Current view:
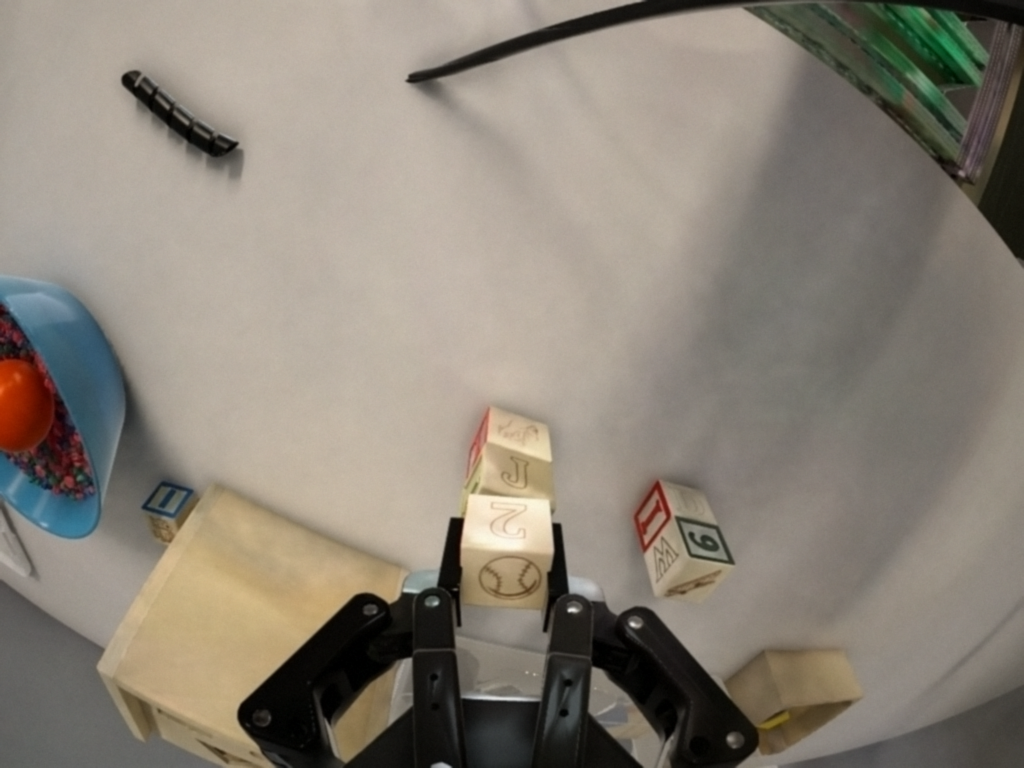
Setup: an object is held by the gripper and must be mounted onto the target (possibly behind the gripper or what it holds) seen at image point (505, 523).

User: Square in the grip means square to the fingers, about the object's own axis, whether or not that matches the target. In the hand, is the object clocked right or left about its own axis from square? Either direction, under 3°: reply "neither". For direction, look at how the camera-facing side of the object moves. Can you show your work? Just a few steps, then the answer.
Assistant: Across its leading end, its midline runs from [467, 523] to [545, 529]
Square in the fingers, that would run from [467, 524] to [545, 528]
So it's rolled about 2° right
Answer: neither
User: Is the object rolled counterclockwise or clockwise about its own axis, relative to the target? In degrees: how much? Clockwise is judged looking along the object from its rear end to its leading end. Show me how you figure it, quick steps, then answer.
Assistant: Across its leading end, its midline runs from [467, 523] to [545, 529]
Matched to the target, that would run from [469, 513] to [541, 538]
So it's rolled about 18° counterclockwise
Answer: 18° counterclockwise
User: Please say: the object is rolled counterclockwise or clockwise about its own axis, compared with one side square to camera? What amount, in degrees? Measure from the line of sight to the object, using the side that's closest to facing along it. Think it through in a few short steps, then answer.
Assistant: Across its leading end, its midline runs from [467, 523] to [545, 529]
Square to the camera, that would run from [467, 524] to [545, 527]
So it's rolled about 3° clockwise
Answer: 3° clockwise
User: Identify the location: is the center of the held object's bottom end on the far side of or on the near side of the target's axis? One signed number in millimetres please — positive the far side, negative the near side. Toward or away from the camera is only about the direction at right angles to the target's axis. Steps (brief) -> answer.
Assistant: Leading end at [506, 526], target at [505, 523]
Gap along the axis ≈ 3.9 mm
Pushed straight on, it lands at [506, 519]
Its miss has a component of 3.9 px to the near side
Scale that way ≈ 1.8 px/mm
Offset = 3.9 / 1.8 = 2.2 mm
Answer: -2.2
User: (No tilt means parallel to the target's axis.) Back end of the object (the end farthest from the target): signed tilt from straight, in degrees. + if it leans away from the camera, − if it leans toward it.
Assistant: -6°
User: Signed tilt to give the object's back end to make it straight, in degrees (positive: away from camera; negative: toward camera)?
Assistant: +6°
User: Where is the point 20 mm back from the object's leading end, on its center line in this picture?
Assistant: [505, 561]
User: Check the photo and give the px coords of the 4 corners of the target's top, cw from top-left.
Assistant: [481, 485], [557, 509], [525, 556], [455, 536]
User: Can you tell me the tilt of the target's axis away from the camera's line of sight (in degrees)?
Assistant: 44
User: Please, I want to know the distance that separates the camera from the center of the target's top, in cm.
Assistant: 19.4 cm
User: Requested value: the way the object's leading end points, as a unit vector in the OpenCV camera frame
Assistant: [0.01, -0.37, 0.93]
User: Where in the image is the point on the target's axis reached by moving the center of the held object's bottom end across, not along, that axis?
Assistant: [505, 530]
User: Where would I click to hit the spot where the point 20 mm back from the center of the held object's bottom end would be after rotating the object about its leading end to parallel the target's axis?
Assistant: [505, 565]
